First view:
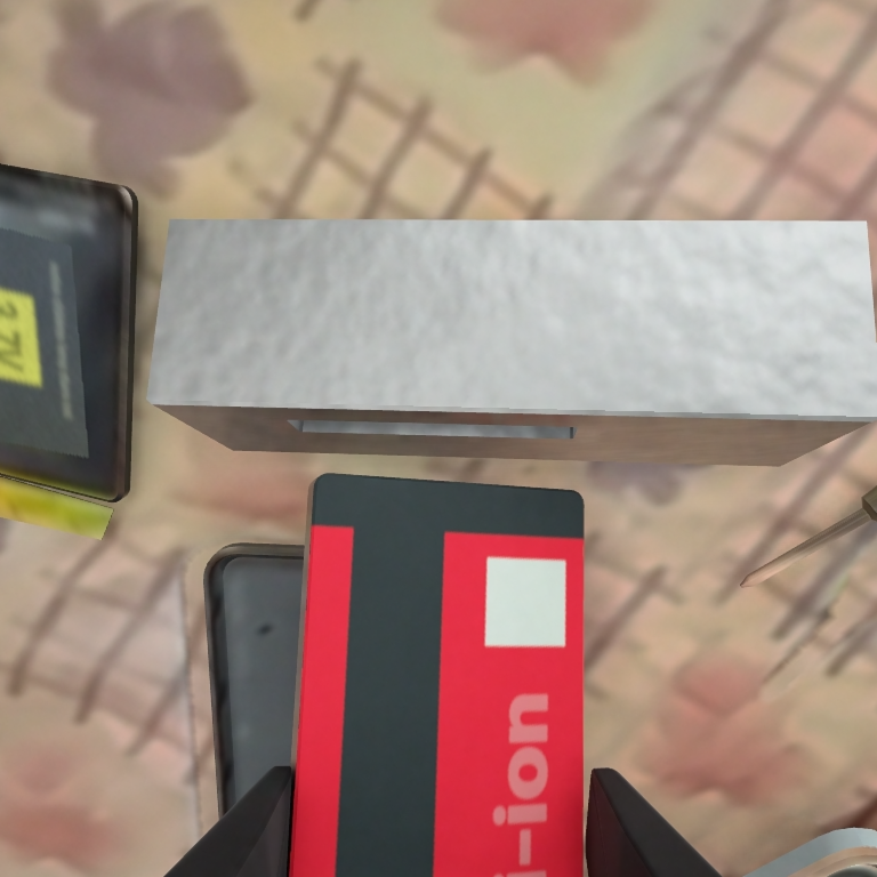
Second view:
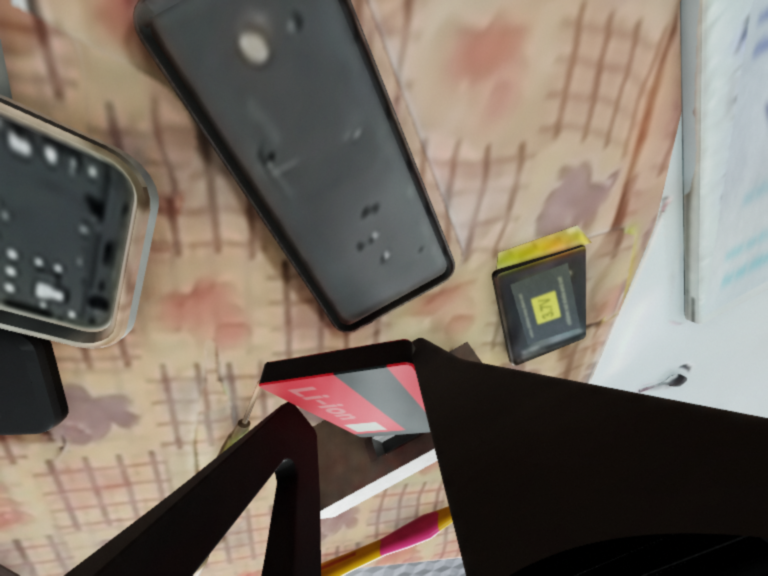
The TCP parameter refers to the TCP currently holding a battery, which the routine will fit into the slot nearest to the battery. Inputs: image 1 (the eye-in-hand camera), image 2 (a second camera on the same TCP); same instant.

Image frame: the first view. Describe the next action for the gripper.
Swing the battery's rear end 2° toward the viewer, pivoting on its leading end. Turn it 22° anticlockwise, as seen from its rear end. Shift the battery 0.0030 m to the left and 0.0008 m away from the viewer. Then slide it straight in.
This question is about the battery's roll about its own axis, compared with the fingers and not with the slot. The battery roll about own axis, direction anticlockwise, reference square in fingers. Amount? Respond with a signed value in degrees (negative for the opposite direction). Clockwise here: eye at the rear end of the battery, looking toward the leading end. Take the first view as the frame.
-17
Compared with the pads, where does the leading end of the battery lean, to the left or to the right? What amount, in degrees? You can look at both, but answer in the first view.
Right, 2°
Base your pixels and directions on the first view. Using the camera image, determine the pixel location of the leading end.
(450, 483)
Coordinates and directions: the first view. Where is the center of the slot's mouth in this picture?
(432, 429)
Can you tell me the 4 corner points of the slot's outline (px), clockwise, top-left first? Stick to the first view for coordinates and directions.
(285, 419), (578, 427), (572, 439), (299, 431)
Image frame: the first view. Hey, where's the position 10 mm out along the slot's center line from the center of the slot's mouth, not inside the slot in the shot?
(428, 498)
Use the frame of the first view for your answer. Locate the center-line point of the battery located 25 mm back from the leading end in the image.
(444, 667)
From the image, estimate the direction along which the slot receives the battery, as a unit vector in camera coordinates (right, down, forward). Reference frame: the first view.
[0.04, -0.98, 0.21]
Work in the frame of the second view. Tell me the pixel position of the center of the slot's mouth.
(416, 424)
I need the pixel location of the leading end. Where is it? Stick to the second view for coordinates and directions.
(406, 425)
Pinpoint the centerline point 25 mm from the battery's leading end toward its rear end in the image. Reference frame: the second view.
(385, 408)
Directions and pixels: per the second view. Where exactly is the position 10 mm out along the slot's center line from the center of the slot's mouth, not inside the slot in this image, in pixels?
(411, 419)
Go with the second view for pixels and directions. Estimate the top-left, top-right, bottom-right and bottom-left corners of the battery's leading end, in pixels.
(361, 421), (454, 413), (457, 430), (360, 437)
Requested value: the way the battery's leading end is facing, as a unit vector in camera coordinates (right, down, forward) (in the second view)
[0.34, 0.59, 0.74]
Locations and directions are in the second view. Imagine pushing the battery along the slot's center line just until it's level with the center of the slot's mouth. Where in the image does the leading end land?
(411, 429)
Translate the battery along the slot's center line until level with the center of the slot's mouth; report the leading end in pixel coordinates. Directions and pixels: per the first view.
(453, 429)
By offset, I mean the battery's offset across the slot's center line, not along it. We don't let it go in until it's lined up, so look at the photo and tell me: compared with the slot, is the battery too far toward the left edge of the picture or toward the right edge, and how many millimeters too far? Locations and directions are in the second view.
Toward the left edge, 2.6 mm
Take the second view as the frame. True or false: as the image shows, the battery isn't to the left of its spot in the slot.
False
